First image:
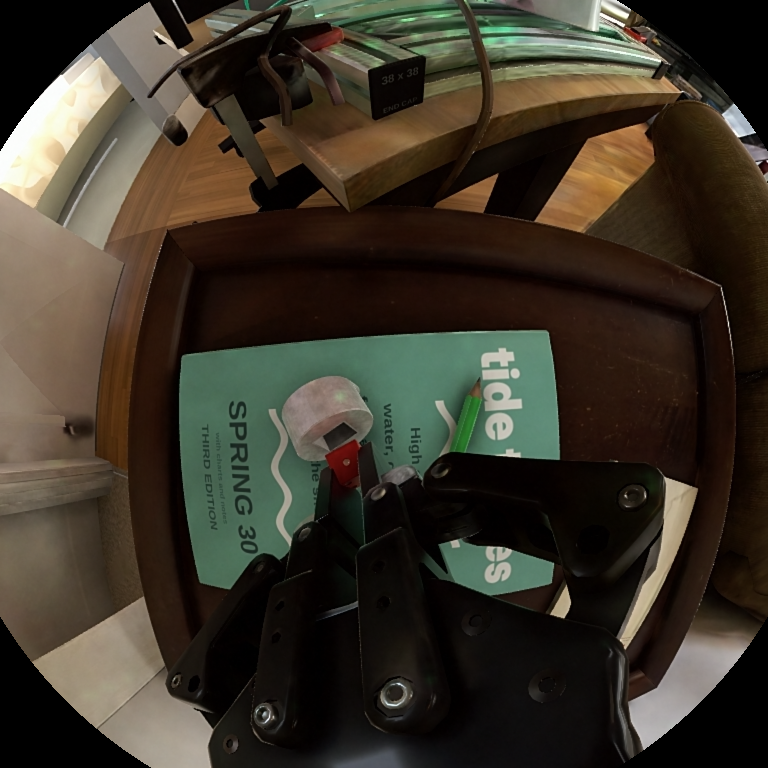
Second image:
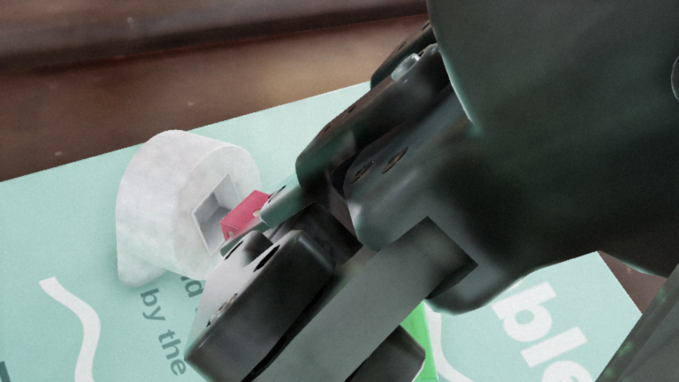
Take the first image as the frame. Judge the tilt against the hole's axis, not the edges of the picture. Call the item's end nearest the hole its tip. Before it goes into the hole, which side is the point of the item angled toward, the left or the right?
It's angled toward the right.
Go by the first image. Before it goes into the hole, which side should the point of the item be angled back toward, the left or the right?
It should be angled back toward the left.
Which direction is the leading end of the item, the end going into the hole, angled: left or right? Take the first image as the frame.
right
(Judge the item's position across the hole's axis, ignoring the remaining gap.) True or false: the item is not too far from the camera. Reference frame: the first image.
False
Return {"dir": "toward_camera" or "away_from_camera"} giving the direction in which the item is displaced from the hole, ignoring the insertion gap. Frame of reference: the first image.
{"dir": "away_from_camera"}
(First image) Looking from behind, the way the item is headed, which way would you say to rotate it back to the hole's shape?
Counterclockwise.
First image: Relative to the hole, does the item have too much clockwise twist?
Yes.
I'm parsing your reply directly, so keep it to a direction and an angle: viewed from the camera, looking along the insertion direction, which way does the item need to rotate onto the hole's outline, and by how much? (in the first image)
counterclockwise 6°
